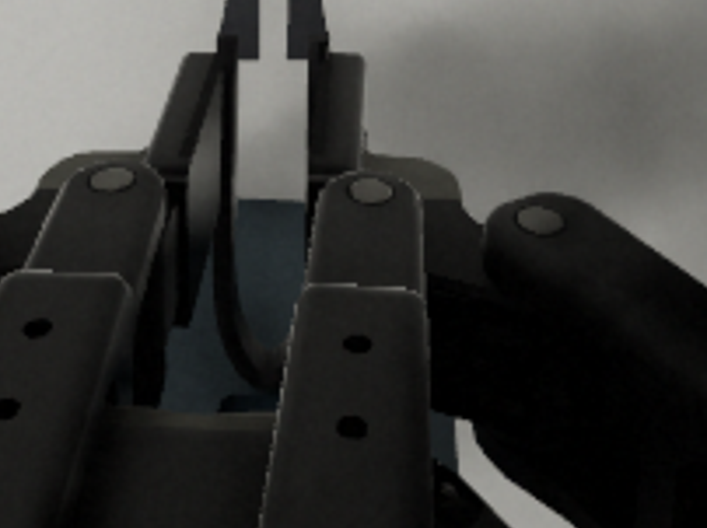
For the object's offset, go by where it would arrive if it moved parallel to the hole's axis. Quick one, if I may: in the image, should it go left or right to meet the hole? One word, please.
right
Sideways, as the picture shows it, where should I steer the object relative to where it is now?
Further right
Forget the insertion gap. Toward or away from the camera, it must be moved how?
Toward the camera
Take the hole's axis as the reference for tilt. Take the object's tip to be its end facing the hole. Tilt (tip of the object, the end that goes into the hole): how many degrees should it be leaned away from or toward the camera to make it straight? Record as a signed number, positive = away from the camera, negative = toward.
14.1°
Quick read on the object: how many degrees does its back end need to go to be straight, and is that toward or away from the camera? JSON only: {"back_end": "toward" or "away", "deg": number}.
{"back_end": "toward", "deg": 14.1}
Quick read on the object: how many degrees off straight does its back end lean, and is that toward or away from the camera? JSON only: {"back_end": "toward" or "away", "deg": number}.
{"back_end": "away", "deg": 14.1}
